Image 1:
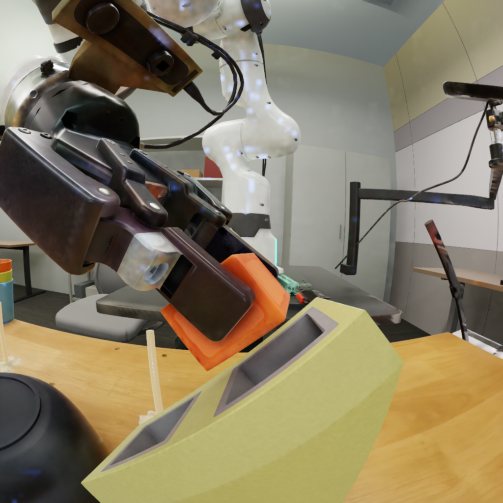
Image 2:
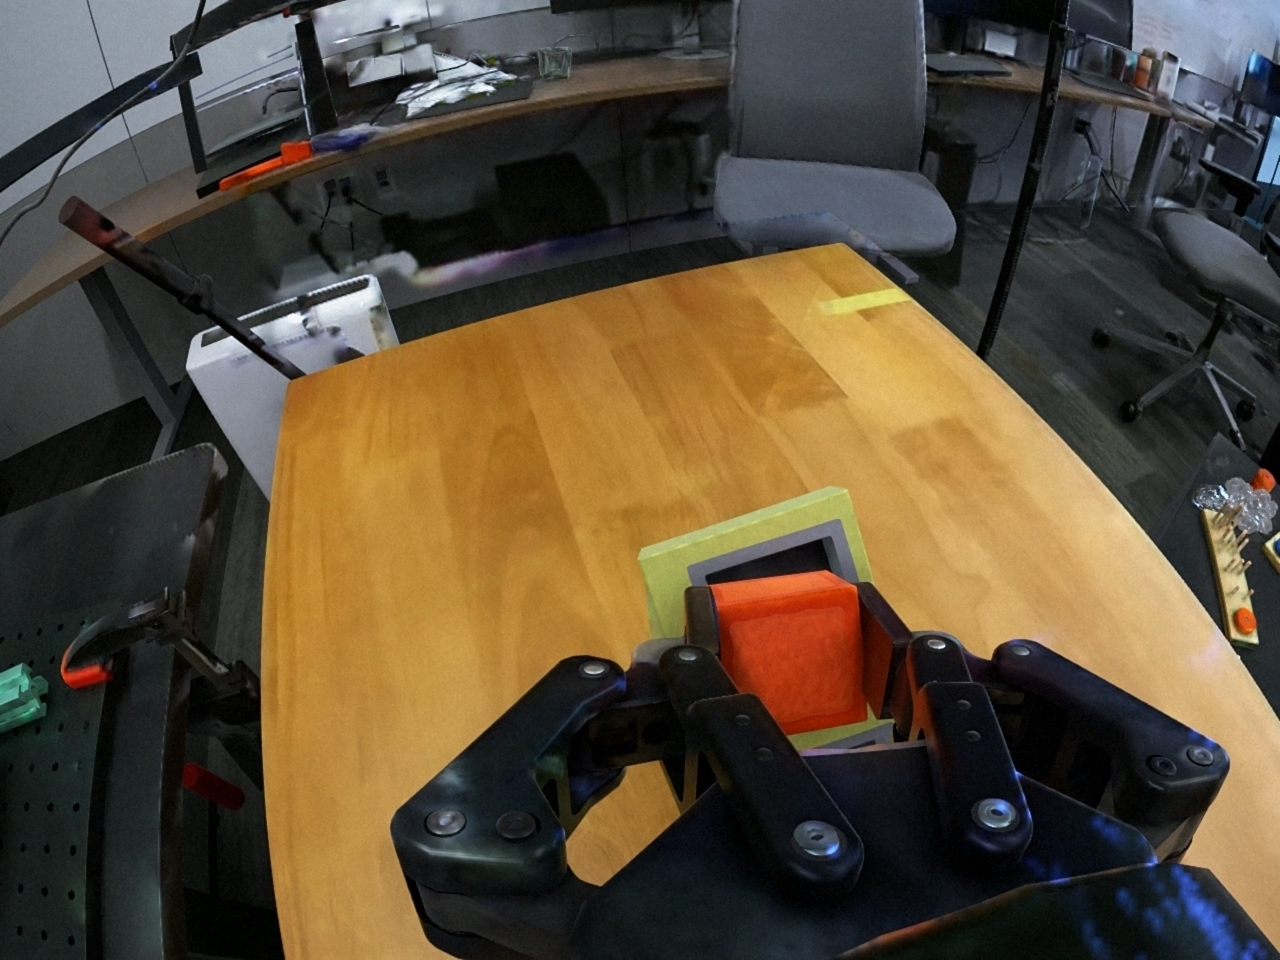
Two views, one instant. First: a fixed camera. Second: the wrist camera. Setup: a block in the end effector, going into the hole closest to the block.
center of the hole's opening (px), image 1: (273, 353)
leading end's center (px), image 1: (253, 331)
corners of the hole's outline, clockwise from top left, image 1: (238, 366), (306, 313), (327, 329), (224, 406)
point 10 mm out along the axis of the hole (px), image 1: (257, 334)
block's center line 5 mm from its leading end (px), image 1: (246, 322)
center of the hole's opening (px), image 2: (787, 617)
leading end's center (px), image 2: (772, 639)
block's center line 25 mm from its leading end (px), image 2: (790, 663)
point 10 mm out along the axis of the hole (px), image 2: (793, 625)
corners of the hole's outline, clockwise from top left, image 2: (703, 575), (831, 532), (865, 655), (742, 697)
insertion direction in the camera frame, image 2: [0.06, -0.03, 1.00]
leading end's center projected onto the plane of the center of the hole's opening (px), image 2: (767, 629)
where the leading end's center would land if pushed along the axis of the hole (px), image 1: (270, 351)
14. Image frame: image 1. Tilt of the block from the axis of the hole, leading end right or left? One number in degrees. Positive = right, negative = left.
-1
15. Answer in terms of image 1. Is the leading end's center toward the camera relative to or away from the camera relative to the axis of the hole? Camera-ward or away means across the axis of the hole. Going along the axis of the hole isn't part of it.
away
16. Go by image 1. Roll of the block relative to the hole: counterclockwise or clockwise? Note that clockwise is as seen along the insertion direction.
clockwise
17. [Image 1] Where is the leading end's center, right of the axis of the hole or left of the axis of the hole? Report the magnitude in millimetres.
left, 0.4 mm
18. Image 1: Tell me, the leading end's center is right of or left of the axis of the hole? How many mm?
left, 0.4 mm
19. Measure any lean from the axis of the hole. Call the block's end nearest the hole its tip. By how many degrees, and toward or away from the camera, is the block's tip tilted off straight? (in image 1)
3 degrees, away from the camera.
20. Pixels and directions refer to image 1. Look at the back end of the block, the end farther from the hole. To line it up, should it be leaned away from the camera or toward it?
Away
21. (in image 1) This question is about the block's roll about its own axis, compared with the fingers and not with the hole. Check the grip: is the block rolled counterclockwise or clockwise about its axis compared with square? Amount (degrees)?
counterclockwise, 8°
